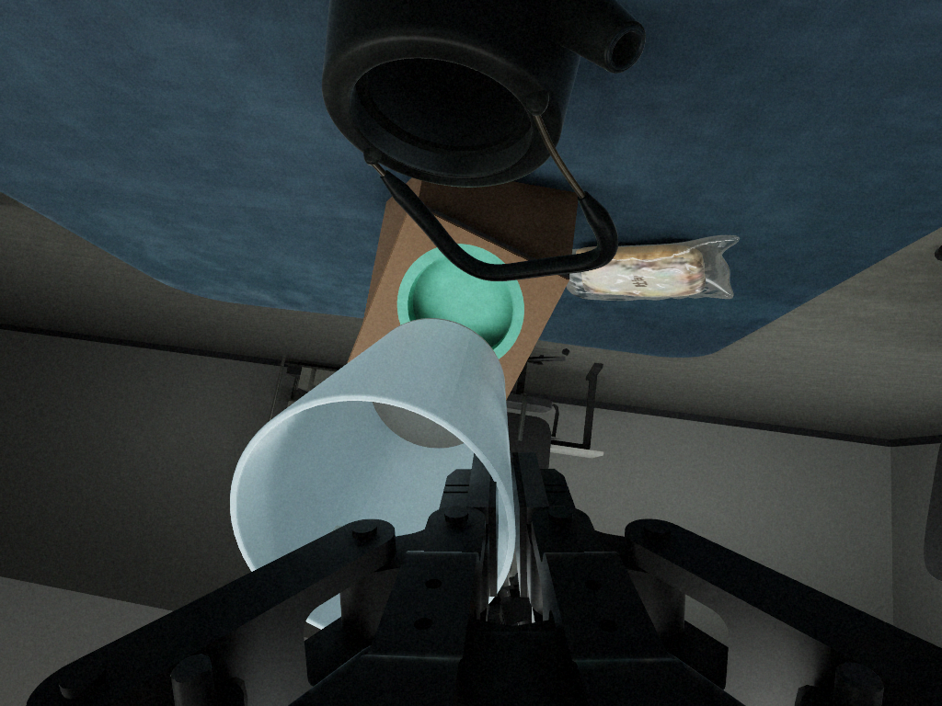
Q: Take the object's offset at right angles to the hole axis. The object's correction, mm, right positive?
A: -5.8 mm

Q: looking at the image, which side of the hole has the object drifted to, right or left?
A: right

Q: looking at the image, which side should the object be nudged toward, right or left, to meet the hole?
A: left

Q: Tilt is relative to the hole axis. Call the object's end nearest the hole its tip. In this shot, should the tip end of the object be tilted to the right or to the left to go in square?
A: It should be tilted to the right.

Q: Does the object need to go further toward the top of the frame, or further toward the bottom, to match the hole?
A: Further toward the top

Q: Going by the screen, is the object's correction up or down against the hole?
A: The correction is up on the screen.

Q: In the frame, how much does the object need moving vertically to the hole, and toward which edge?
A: 14.5 mm, toward the top edge
